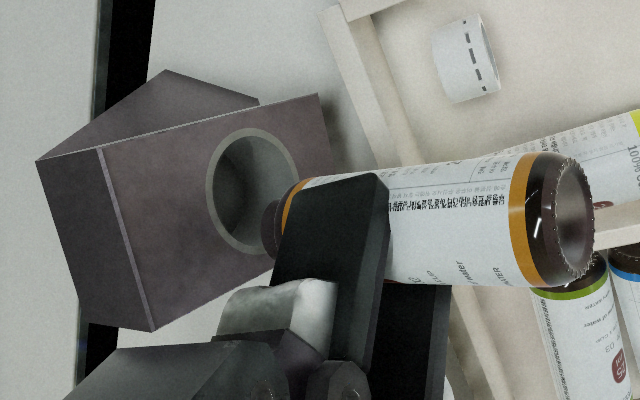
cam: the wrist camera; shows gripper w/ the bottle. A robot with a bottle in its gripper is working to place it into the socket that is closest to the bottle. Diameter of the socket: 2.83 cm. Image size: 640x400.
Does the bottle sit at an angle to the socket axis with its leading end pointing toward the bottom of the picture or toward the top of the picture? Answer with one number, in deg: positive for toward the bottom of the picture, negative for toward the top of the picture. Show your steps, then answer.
Leading end at (284, 230)
50 mm back along its center line: (469, 222)
If it were straight, that would be at (467, 225)
The difference has a component of 3.0 px toward the top of the picture
At about 5.2 px/mm, that's 3.0 / 5.2 = 0.6 mm
Its tail end leans asin(0.6 / 50) = 1° that way, so its leading end points toward the bottom of the picture
Final answer: 1
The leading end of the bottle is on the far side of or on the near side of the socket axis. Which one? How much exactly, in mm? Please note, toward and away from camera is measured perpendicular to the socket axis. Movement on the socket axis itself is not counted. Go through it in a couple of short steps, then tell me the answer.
Leading end at (284, 230), socket at (256, 191)
Gap along the axis ≈ 9.7 mm
Pushed straight in, it lands at (257, 231)
Its miss has a component of 1.4 px to the near side
Scale that way ≈ 2.91 px/mm
Offset = 1.4 / 2.91 = 0.5 mm
Final answer: 0.5 mm to the near side
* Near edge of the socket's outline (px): (212, 192)
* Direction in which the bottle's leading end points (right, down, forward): [-0.75, 0.06, 0.65]
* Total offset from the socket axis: 10.3 mm
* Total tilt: 2 degrees
